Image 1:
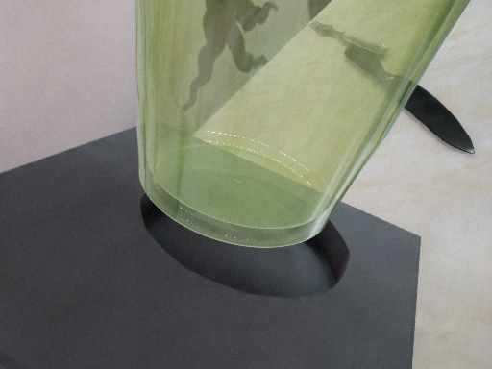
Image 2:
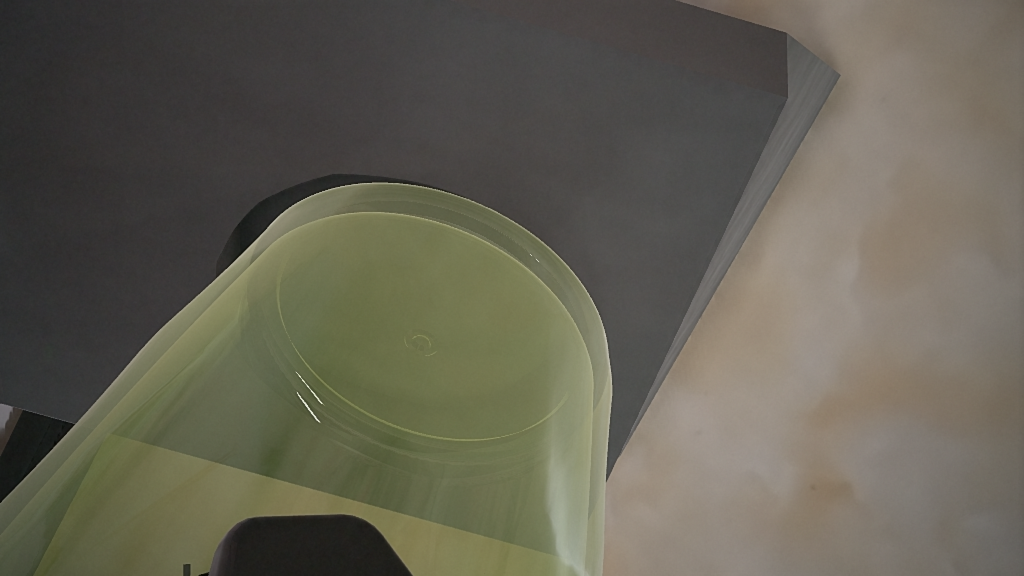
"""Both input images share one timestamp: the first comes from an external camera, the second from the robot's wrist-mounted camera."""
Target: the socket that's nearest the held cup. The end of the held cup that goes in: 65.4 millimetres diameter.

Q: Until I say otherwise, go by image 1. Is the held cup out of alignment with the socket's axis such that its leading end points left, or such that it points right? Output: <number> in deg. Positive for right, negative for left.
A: 1
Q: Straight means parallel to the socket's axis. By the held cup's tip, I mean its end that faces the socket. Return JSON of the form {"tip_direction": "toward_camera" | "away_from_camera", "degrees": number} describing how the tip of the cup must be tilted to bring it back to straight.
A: {"tip_direction": "toward_camera", "degrees": 4}
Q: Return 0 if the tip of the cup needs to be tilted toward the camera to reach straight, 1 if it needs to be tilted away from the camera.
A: 0
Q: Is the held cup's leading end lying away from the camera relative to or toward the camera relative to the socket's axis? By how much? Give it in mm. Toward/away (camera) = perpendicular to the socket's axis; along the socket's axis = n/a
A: away, 7.2 mm
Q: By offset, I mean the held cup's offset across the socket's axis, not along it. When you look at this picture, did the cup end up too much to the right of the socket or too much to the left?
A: left
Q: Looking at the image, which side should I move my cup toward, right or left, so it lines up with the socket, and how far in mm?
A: Right, 7.2 mm
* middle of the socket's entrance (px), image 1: [248, 221]
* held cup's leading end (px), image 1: [235, 187]
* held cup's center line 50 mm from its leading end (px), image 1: [280, 32]
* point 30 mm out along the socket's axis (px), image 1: [277, 136]
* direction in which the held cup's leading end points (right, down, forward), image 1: [-0.25, 0.83, 0.50]
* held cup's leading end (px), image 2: [427, 329]
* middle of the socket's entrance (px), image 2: [399, 328]
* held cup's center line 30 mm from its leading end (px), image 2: [368, 465]
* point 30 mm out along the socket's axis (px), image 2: [354, 459]
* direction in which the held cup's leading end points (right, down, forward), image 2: [0.24, -0.64, 0.73]
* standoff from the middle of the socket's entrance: 6.8 mm
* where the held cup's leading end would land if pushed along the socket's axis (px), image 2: [436, 302]
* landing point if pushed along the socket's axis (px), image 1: [230, 204]
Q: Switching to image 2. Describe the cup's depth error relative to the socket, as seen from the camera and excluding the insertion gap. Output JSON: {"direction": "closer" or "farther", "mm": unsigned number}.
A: {"direction": "closer", "mm": 9.1}
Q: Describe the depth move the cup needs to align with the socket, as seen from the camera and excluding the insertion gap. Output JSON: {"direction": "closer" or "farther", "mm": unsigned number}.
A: {"direction": "farther", "mm": 9.1}
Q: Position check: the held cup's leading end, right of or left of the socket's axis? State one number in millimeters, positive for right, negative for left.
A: 4.6
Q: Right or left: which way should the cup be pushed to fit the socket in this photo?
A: It should be pushed to the left.
